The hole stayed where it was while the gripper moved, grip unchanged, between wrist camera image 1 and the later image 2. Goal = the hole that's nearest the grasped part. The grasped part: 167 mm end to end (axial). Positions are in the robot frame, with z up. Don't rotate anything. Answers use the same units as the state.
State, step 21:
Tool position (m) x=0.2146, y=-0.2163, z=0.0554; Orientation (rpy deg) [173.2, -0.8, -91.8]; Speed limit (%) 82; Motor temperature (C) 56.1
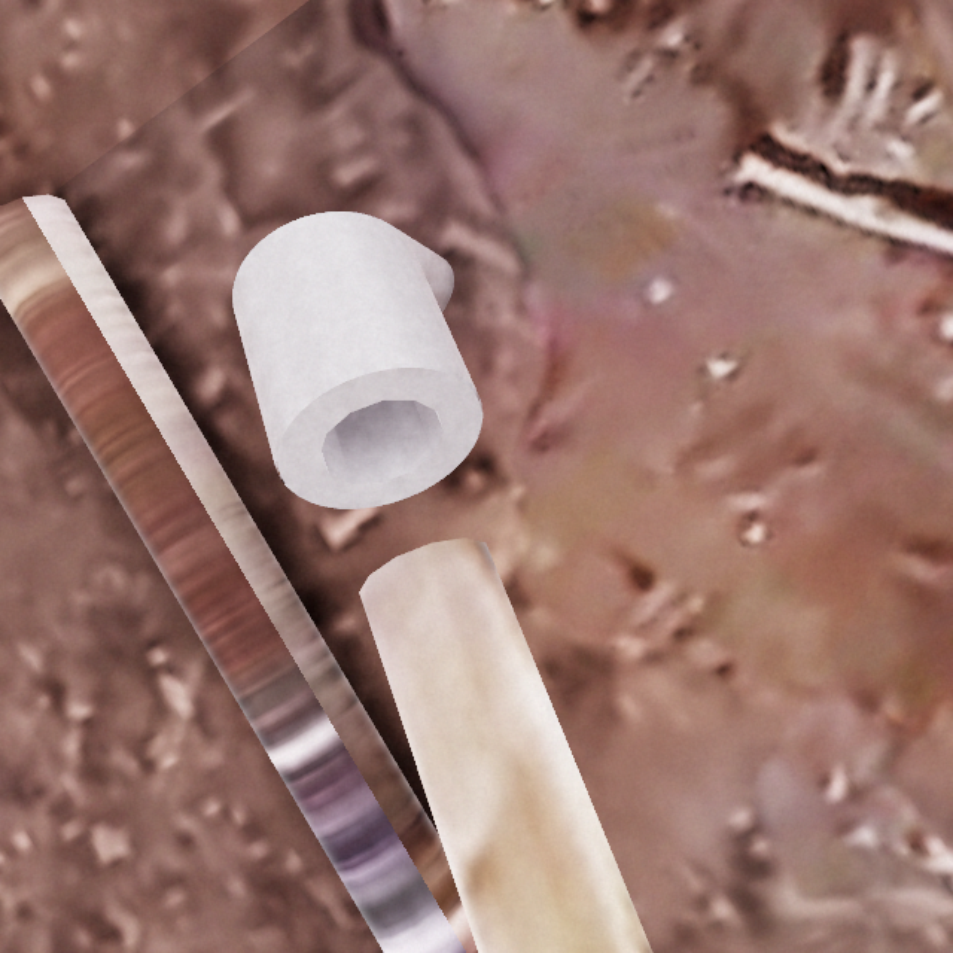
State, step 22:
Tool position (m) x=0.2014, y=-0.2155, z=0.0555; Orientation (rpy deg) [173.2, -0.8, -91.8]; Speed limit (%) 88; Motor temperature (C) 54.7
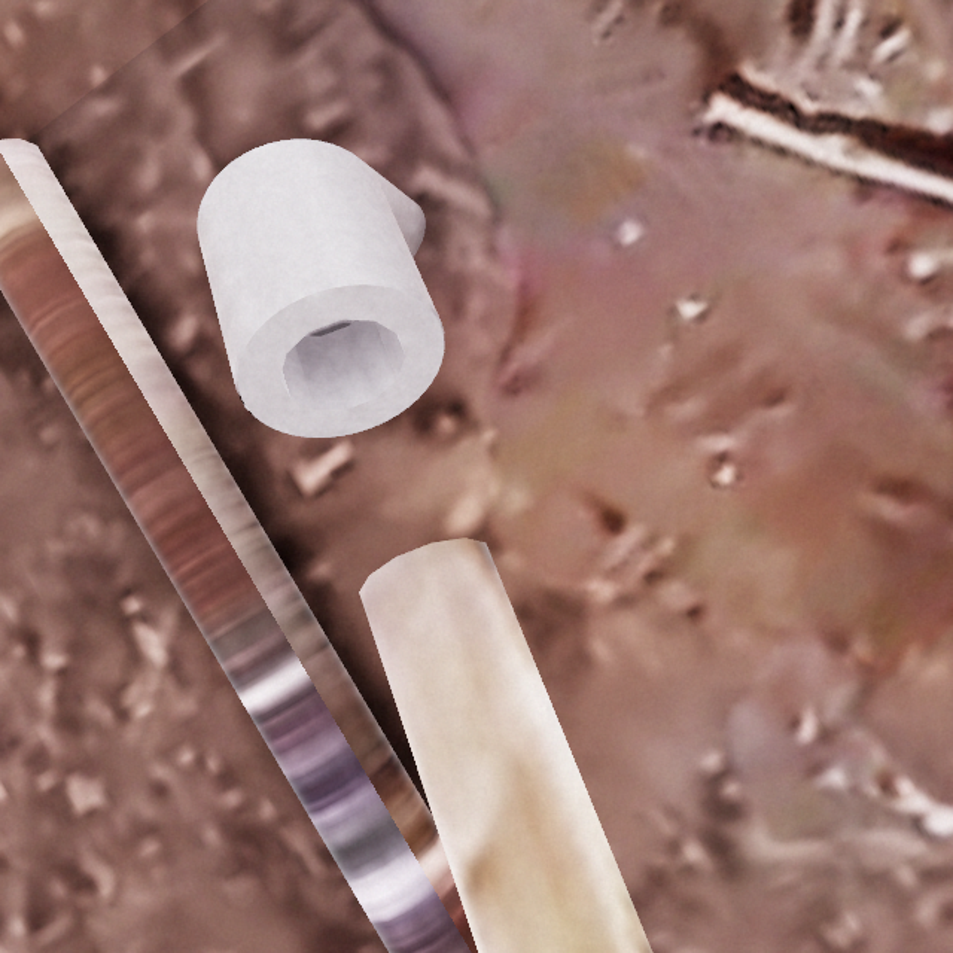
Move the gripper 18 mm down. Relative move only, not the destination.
x=0.0000, y=0.0000, z=-0.0180
